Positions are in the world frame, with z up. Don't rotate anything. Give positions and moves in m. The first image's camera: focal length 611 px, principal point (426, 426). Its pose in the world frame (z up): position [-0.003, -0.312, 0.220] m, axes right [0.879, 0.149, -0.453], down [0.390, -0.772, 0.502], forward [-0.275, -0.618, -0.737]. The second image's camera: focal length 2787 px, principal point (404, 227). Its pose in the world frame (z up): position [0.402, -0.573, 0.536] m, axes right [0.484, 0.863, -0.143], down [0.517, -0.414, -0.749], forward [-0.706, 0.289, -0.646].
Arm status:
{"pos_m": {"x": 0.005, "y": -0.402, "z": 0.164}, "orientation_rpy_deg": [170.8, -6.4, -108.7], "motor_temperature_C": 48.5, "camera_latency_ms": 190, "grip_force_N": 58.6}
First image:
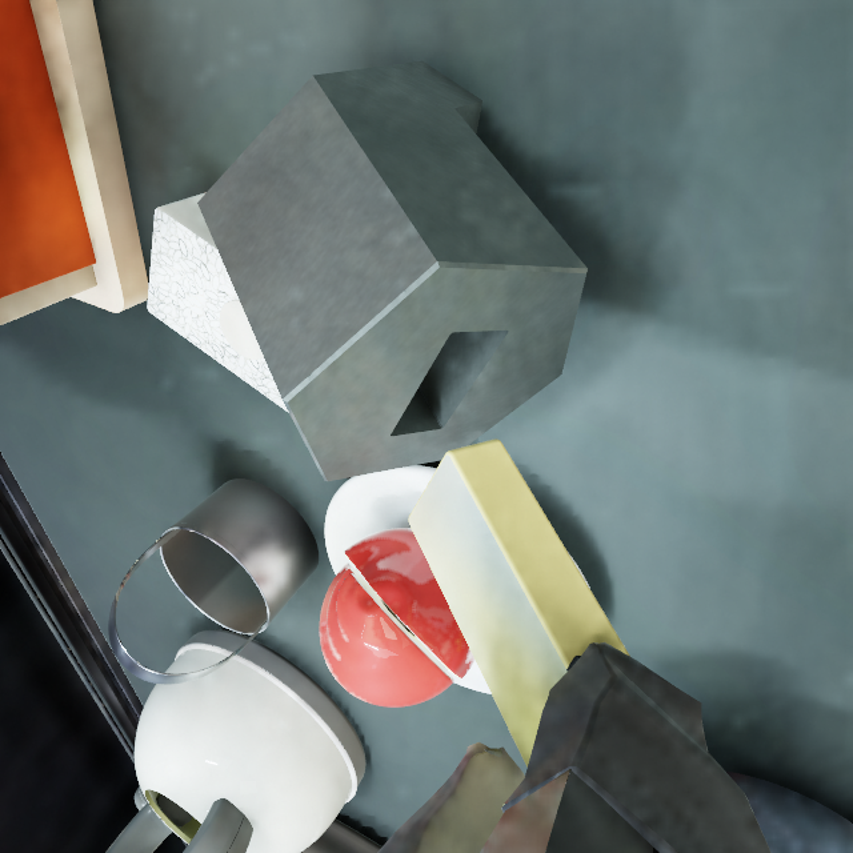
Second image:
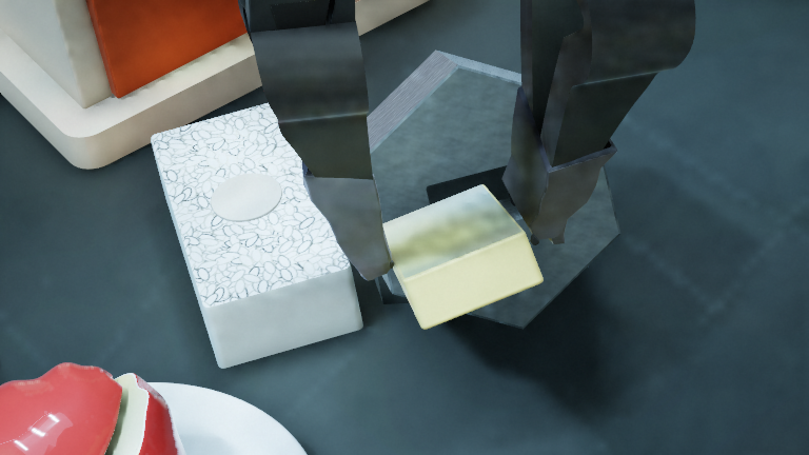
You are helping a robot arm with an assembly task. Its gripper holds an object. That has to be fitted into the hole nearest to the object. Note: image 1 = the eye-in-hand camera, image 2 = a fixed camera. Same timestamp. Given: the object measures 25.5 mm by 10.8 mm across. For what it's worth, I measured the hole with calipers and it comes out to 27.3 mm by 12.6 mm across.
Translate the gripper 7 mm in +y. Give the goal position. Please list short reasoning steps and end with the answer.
Now at {"x": 0.005, "y": -0.402, "z": 0.164}
Move by {"x": 0.000, "y": 0.007, "z": 0.000}
x: 0.005 + 0.000 = 0.005
y: -0.402 + 0.007 = -0.395
z: 0.164 + 0.000 = 0.164
=> {"x": 0.005, "y": -0.395, "z": 0.164}
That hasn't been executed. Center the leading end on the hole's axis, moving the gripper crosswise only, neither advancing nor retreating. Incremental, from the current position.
{"x": 0.003, "y": 0.013, "z": 0.002}
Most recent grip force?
58.6 N
